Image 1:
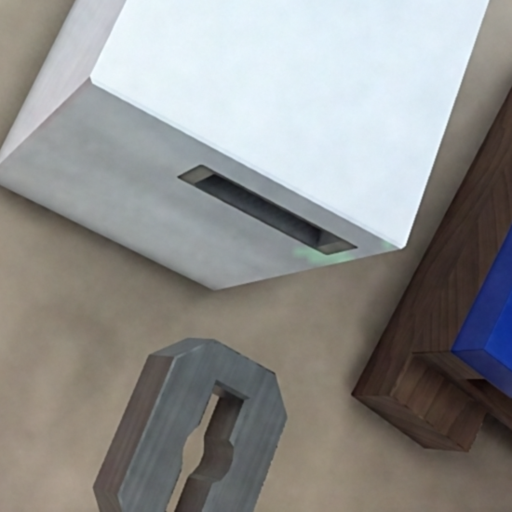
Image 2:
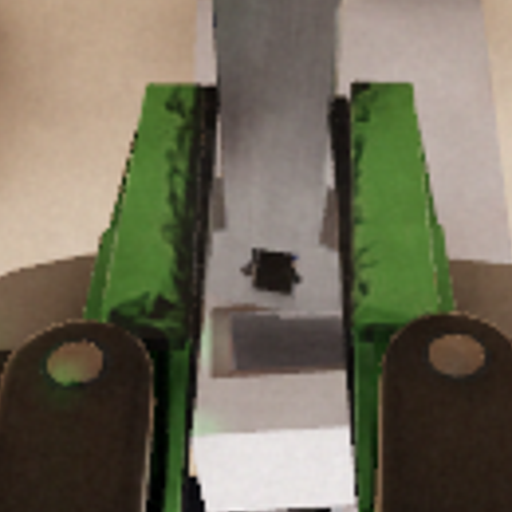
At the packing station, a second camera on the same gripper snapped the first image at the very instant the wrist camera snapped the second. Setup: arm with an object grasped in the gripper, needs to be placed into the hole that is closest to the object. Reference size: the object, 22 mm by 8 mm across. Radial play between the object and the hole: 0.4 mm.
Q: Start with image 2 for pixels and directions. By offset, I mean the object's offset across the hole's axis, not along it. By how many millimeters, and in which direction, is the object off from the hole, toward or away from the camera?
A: 1.7 mm away from the camera
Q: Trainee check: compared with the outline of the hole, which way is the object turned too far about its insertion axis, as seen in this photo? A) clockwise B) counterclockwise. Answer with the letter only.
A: A
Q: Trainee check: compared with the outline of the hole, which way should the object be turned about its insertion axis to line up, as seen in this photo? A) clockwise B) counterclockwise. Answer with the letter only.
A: B
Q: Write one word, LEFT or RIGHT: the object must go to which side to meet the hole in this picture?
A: RIGHT
